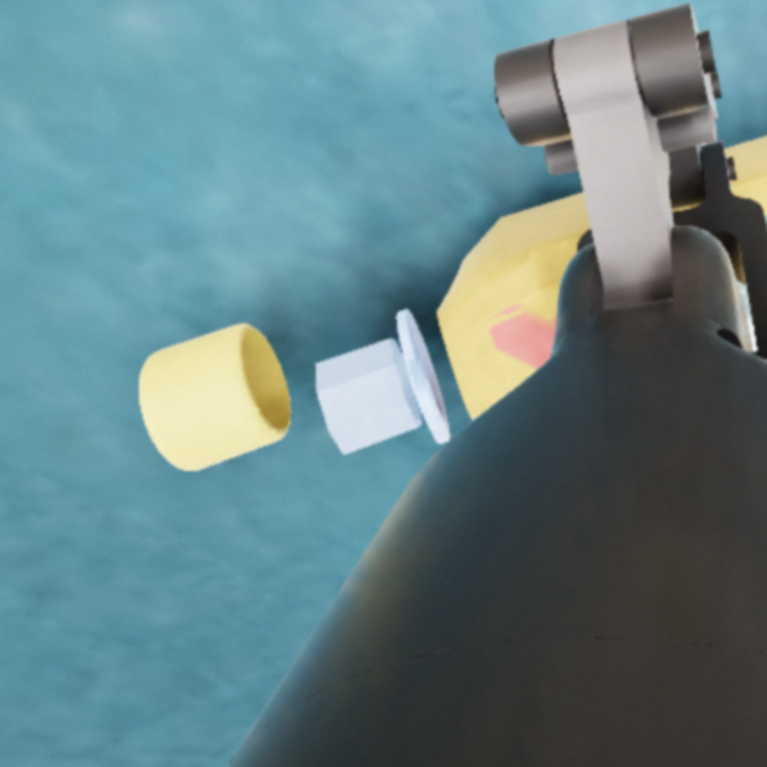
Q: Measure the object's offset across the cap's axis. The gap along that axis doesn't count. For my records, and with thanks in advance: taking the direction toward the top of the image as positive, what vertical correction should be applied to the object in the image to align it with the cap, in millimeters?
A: +11.8 mm
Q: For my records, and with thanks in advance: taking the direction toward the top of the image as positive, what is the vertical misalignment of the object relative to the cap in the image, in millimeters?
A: -11.8 mm
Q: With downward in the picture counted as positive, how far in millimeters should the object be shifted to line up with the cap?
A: -11.8 mm
